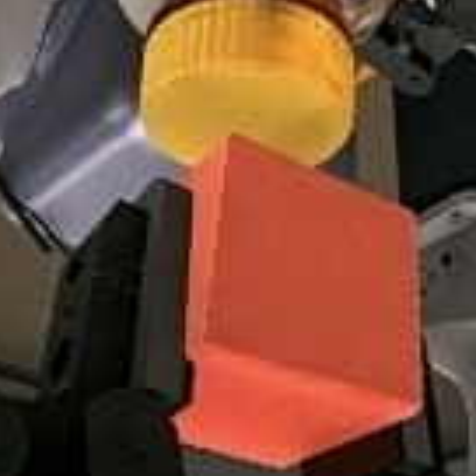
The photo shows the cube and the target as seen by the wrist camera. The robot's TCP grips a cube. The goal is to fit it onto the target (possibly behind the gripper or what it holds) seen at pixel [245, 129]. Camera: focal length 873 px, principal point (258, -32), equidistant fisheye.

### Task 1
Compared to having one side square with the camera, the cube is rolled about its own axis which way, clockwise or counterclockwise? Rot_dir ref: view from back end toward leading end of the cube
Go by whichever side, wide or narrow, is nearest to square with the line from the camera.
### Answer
Clockwise
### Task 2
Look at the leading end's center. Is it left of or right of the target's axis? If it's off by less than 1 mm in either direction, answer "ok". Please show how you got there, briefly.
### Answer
Leading end at (266, 222), target at (245, 129)
Gap along the axis ≈ 19.0 mm
Pushed straight on, it lands at (270, 126)
Its miss has a component of 24.6 px right
Scale that way ≈ 5.64 px/mm
Offset = 24.6 / 5.64 = 4.4 mm
Answer: Right
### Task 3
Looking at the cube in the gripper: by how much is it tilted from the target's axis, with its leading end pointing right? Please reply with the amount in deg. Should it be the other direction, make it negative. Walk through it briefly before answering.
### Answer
Leading end at (266, 222)
30 mm back along its center line: (252, 388)
If it were straight, that would be at (259, 396)
The difference has a component of 7.1 px left
At about 6.82 px/mm, that's 7.1 / 6.82 = 1.0 mm
Its back end leans asin(1.0 / 30) = 2° that way, so its leading end points right
Answer: 2
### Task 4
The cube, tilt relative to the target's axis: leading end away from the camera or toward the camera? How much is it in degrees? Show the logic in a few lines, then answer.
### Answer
If it were straight, the cube would be seen about 64° from end-on
It's seen about 56° from end-on
Its back end leans 64 - 56 = 8° toward the camera, so its leading end points away from the camera
Answer: Away, 8°
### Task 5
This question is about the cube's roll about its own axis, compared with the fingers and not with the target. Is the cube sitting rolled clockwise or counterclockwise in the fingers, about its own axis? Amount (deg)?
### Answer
Counterclockwise, 1°
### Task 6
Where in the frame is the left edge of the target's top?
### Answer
(140, 123)
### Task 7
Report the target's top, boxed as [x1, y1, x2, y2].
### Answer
[141, 68, 351, 180]
